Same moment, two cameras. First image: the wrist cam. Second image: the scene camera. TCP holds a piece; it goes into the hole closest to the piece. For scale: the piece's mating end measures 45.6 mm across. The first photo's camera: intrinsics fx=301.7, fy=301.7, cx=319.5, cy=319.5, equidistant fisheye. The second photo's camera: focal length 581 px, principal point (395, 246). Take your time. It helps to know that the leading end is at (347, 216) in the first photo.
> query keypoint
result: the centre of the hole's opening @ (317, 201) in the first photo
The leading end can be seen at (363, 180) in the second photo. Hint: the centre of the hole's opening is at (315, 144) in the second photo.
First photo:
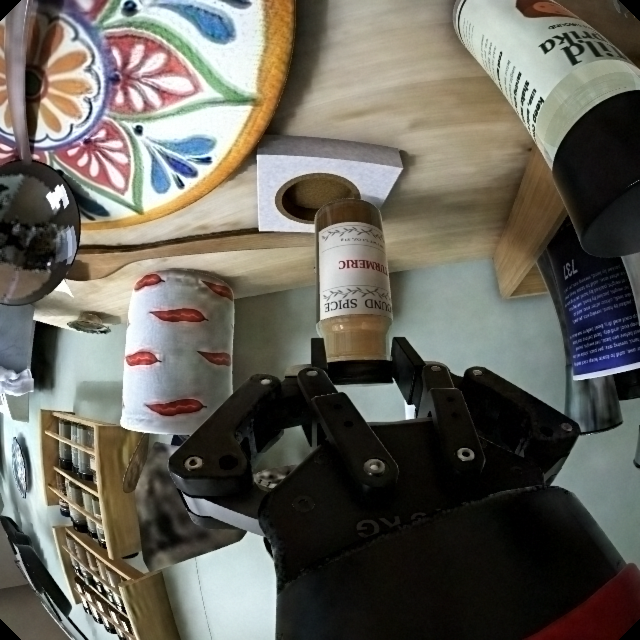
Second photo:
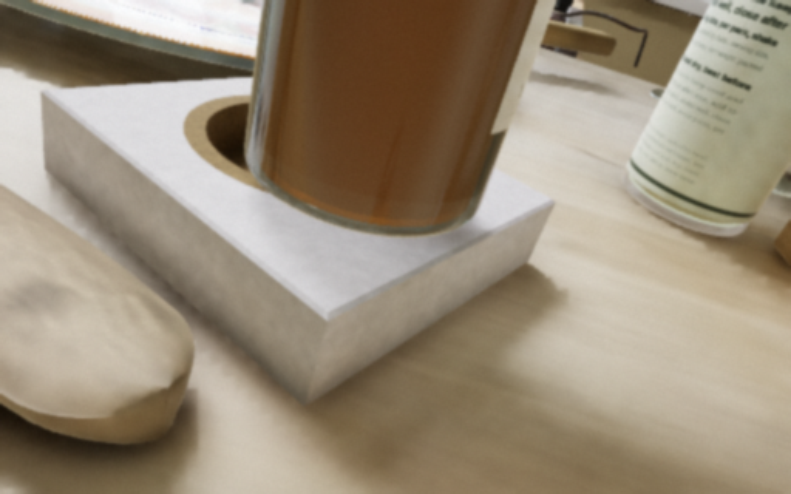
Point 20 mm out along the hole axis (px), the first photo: (319, 226)
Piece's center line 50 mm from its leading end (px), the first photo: (352, 283)
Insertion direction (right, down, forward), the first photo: [-0.04, -0.96, 0.26]
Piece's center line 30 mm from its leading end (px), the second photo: (402, 21)
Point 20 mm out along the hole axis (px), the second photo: (333, 56)
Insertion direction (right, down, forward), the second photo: [-0.26, 0.82, 0.51]
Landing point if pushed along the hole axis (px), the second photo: (358, 198)
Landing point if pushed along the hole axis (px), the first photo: (347, 211)

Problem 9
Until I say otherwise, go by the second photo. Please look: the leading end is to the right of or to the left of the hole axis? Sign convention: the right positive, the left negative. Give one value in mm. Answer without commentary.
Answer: +11

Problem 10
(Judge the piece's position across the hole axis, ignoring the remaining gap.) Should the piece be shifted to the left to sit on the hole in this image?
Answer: Yes

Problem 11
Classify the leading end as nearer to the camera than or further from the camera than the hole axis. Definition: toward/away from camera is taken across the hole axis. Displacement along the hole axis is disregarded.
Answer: Nearer

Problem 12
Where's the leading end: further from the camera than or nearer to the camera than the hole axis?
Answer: Nearer
